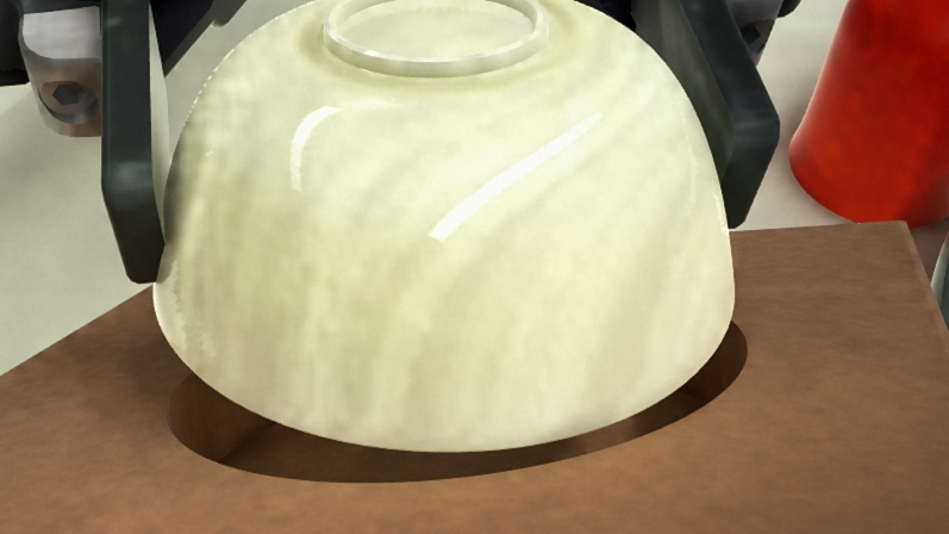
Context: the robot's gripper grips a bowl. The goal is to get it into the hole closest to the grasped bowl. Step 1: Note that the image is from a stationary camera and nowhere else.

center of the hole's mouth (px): x=448, y=361
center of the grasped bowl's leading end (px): x=438, y=266
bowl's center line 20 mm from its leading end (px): x=436, y=143
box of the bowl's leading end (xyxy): [155, 137, 733, 454]
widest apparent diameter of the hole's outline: 584 px
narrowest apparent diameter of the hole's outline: 191 px
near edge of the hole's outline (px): x=464, y=481
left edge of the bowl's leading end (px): x=155, y=281
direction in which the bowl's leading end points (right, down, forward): [0.05, 0.82, 0.56]
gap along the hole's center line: 14.7 mm
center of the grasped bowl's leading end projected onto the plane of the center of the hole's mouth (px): x=451, y=361
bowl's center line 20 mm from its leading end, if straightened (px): x=419, y=129
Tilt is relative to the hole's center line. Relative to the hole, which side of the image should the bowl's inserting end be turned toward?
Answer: Right
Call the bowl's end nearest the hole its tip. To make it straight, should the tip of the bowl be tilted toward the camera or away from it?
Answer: The tip should be tilted 19° toward the camera.
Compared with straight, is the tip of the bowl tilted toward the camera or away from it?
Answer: The tip is tilted 19° away from the camera.
